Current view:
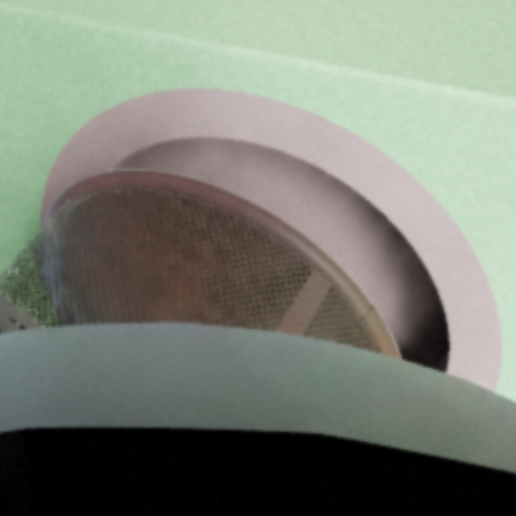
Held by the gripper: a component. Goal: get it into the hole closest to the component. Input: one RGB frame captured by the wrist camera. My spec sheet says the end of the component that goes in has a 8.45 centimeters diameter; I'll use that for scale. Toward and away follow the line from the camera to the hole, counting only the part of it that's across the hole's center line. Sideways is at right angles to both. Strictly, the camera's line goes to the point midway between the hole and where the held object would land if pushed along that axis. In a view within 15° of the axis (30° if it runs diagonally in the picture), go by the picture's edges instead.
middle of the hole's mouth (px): [250, 313]
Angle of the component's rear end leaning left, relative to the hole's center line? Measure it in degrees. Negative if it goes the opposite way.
2
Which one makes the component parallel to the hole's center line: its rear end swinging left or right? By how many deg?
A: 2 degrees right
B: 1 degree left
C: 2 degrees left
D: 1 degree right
A
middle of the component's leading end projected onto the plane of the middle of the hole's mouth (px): [242, 294]
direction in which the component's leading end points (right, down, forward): [0.50, -0.69, 0.52]
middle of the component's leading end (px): [215, 335]
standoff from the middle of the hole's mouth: 13.9 mm
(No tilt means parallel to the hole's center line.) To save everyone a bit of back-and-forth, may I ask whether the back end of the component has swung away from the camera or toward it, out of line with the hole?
Away
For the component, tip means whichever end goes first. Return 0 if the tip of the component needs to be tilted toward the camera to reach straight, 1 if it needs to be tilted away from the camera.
1
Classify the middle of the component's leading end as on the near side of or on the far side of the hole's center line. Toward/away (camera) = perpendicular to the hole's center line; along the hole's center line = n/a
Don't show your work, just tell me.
near side
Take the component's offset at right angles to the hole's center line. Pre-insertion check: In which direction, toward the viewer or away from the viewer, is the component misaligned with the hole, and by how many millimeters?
Toward the viewer, 3.7 mm
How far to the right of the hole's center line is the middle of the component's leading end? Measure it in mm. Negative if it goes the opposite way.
-3.7
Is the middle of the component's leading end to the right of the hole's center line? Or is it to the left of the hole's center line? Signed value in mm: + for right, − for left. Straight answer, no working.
-3.7
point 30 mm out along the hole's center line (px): [191, 407]
